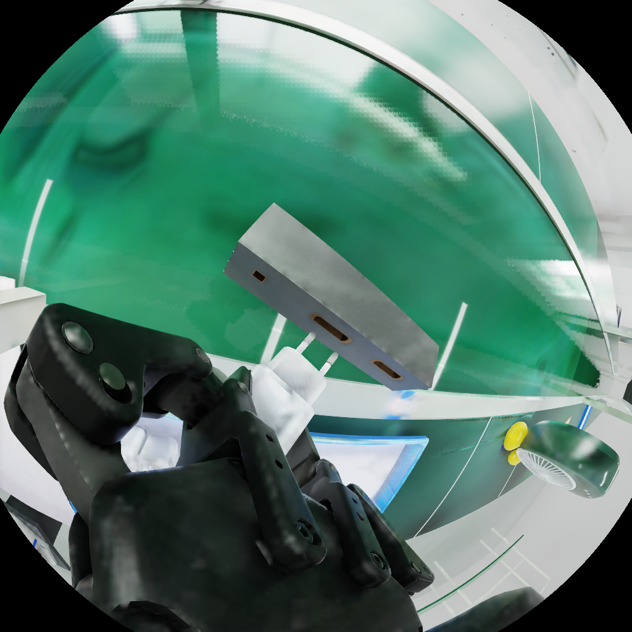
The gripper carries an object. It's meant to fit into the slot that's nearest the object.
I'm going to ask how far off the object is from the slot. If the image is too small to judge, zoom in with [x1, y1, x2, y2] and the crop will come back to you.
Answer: [160, 290, 370, 500]
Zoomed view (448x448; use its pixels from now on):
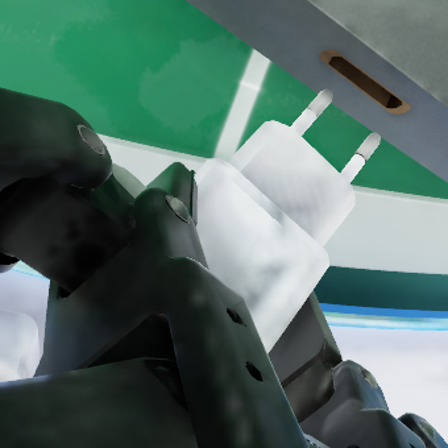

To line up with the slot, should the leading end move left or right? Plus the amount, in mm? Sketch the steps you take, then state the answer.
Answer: Leading end at (354, 113), slot at (365, 83)
Gap along the axis ≈ 10.3 mm
Pushed straight in, it lands at (366, 84)
Its miss has a component of 1.3 px right
Scale that way ≈ 3.41 px/mm
Offset = 1.3 / 3.41 = 0.4 mm
=> 0.4 mm left

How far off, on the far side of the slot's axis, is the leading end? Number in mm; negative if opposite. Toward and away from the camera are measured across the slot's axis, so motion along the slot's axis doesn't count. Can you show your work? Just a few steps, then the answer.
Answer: Leading end at (354, 113), slot at (365, 83)
Gap along the axis ≈ 10.3 mm
Pushed straight in, it lands at (366, 84)
Its miss has a component of 0.4 px away from the camera
Scale that way ≈ 1.59 px/mm
Offset = 0.4 / 1.59 = 0.3 mm
=> 0.3

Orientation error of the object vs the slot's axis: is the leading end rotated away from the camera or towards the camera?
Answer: away

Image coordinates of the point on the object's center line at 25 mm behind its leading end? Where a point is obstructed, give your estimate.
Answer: (301, 177)

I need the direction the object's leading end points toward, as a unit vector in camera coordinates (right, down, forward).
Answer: [0.57, -0.62, 0.53]

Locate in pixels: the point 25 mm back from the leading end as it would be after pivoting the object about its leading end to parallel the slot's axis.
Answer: (319, 191)

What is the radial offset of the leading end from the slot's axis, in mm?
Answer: 0.5
